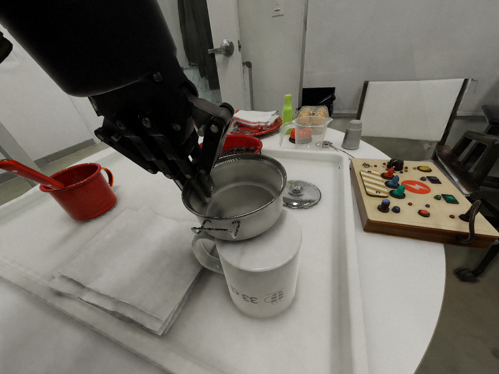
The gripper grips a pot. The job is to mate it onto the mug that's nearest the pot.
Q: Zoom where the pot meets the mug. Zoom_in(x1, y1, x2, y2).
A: zoom_in(190, 130, 370, 310)
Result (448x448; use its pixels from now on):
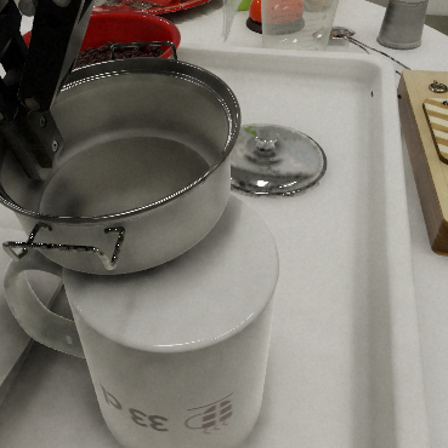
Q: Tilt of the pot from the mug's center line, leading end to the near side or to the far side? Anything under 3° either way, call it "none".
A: none
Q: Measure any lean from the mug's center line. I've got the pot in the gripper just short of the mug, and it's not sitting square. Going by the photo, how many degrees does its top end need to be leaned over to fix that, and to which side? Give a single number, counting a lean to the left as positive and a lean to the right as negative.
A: -5°
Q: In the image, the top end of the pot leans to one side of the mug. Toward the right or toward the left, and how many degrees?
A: Toward the left, 5°
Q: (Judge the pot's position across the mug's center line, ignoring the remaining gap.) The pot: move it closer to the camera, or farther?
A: Closer
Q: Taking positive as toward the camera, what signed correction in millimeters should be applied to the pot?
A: +30.8 mm
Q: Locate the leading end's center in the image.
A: (126, 193)
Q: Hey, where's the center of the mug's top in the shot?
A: (168, 248)
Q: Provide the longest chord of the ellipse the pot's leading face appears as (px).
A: 200
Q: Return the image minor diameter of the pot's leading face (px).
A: 138
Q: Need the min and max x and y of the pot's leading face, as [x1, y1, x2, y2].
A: [30, 132, 226, 276]
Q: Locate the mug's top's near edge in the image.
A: (184, 348)
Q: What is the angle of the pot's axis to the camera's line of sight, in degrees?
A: 47
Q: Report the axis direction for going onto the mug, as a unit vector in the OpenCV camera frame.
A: [0.08, 0.81, 0.58]
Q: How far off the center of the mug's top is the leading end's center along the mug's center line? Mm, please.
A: 3.6 mm
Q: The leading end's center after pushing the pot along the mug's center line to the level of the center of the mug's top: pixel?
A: (127, 199)
